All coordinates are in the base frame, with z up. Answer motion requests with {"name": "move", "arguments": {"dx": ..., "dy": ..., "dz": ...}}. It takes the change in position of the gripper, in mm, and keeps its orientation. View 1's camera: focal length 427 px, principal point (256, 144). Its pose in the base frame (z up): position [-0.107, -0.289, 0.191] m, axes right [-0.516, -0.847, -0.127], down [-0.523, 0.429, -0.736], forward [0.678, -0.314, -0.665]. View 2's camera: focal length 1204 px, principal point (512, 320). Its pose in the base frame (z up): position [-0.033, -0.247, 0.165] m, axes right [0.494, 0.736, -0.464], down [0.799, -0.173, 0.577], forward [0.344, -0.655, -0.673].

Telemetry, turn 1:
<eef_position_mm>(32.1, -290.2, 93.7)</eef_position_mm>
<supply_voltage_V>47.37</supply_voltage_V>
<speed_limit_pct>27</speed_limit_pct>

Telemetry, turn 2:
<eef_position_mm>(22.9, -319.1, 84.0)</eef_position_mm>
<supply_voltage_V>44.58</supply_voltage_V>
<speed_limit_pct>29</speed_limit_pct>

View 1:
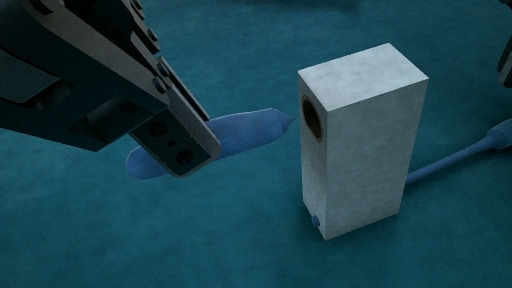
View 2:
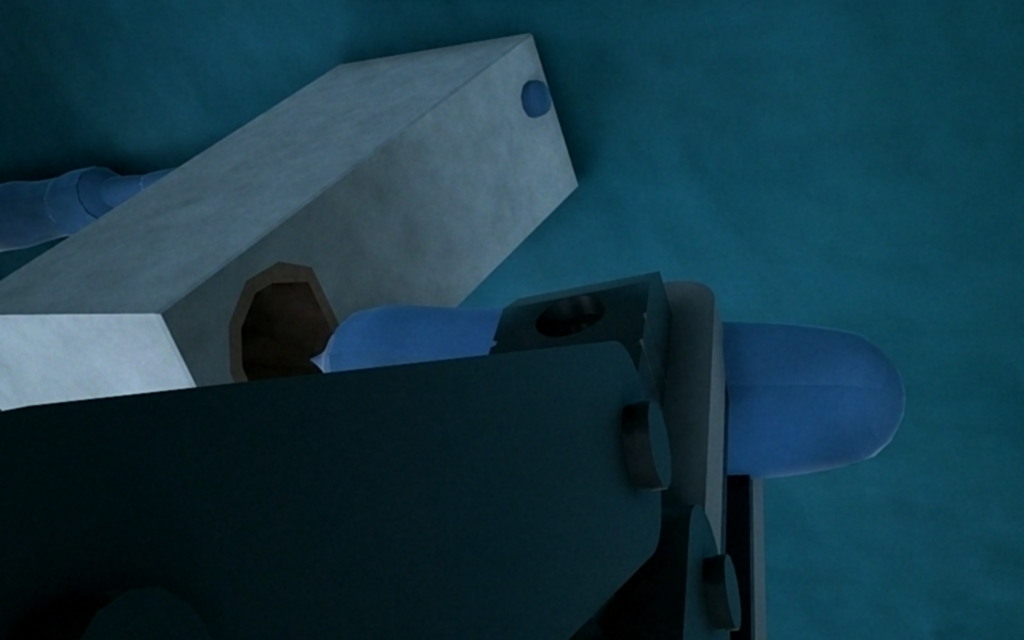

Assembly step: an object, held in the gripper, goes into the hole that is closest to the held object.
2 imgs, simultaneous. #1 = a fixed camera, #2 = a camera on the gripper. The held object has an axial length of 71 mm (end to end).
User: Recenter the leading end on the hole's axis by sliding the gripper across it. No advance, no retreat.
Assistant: {"name": "move", "arguments": {"dx": 1.1, "dy": -0.2, "dz": -4.3}}
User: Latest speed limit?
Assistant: 29%
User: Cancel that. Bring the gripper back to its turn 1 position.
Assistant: {"name": "move", "arguments": {"dx": 9.2, "dy": 28.9, "dz": 9.7}}
